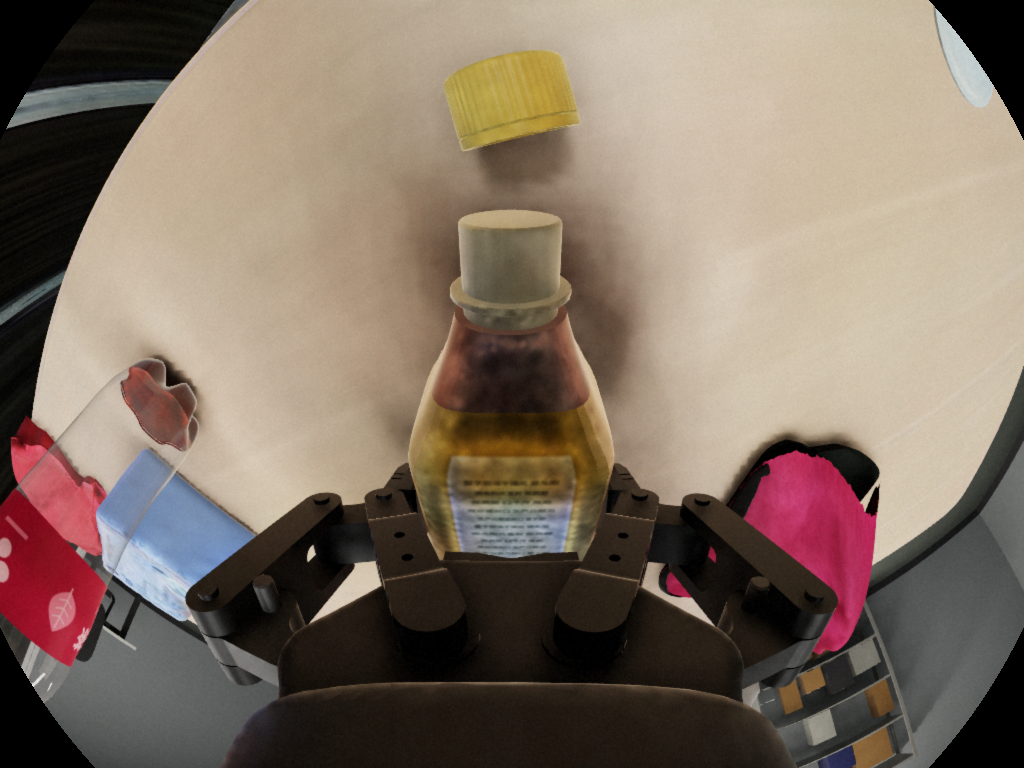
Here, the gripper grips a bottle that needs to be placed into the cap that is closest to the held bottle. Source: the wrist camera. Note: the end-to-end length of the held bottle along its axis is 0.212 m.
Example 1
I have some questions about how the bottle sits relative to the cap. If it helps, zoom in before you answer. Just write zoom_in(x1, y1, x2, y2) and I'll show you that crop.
zoom_in(120, 50, 650, 580)
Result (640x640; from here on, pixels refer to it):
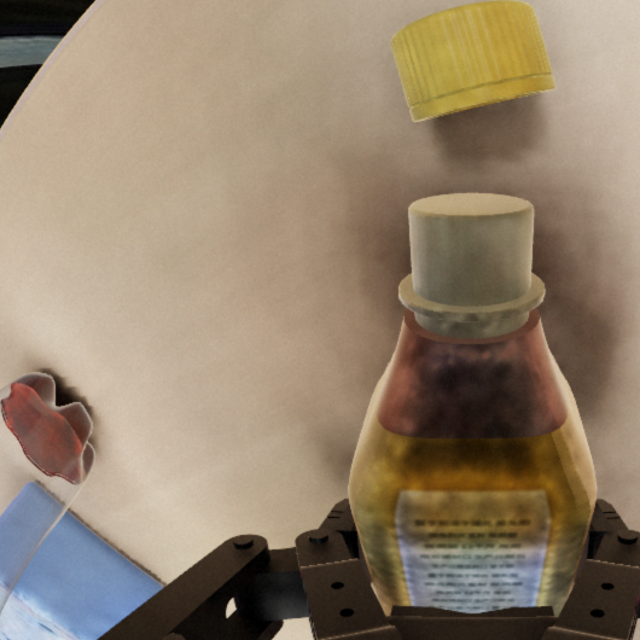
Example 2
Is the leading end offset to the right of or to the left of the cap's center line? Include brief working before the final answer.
Leading end at [471, 202], cap at [484, 103]
Gap along the axis ≈ 19.4 mm
Pushed straight in, it lands at [445, 112]
Its miss has a component of 39.6 px left
Scale that way ≈ 5.0 px/mm
Offset = 39.6 / 5.0 = 7.9 mm
Answer: Left
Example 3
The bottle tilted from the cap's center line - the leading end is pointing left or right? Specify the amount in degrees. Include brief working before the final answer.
Leading end at [471, 202]
50 mm back along its center line: [472, 403]
If it were straight, that would be at [521, 399]
The difference has a component of 49.0 px left
At about 3.97 px/mm, that's 49.0 / 3.97 = 12.3 mm
Its tail end leans asin(12.3 / 50) = 14° that way, so its leading end points right
Answer: Right, 14°
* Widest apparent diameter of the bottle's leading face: 126 px
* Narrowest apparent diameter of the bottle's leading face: 24 px
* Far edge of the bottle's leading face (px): [470, 192]
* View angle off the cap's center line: 89°
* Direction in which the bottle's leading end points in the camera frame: [0.00, -0.81, -0.58]
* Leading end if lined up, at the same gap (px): [506, 188]
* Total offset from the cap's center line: 10.4 mm
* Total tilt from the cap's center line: 14°
